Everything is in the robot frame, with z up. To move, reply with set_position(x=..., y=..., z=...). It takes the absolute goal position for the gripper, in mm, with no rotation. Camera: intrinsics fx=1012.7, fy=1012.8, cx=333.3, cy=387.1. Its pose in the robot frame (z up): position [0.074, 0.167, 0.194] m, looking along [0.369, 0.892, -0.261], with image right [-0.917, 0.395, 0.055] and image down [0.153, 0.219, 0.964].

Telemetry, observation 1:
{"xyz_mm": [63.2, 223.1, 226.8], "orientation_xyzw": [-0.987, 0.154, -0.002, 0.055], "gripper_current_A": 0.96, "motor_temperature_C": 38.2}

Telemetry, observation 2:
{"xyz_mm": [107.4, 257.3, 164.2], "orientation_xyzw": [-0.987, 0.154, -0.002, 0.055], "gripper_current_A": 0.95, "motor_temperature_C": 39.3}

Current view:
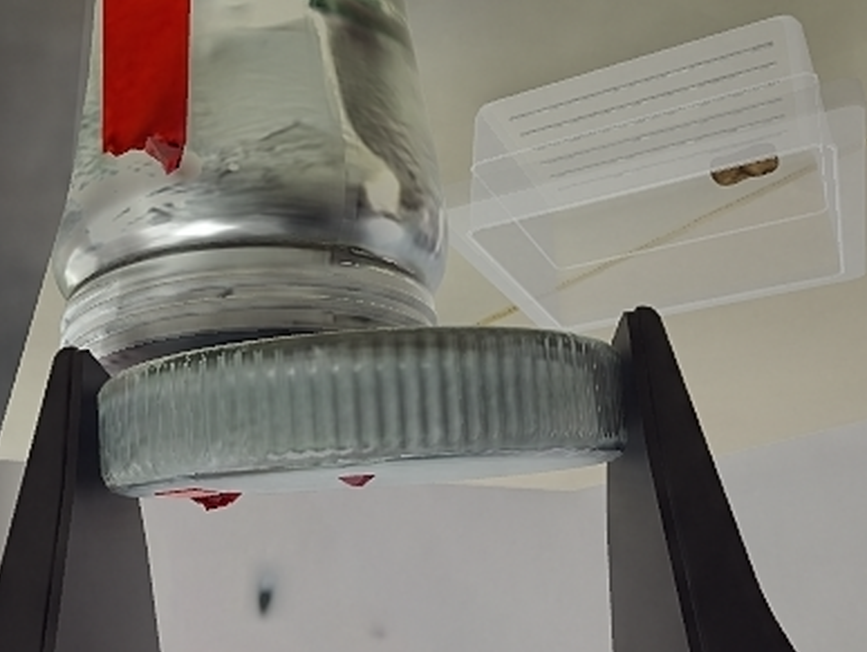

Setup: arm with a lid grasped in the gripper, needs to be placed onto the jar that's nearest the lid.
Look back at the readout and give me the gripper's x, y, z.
[107.4, 257.3, 164.2]

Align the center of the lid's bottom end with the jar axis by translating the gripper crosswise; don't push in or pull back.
set_position(x=126.2, y=270.4, z=164.2)

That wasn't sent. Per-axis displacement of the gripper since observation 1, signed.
[44.2, 34.2, -62.6]
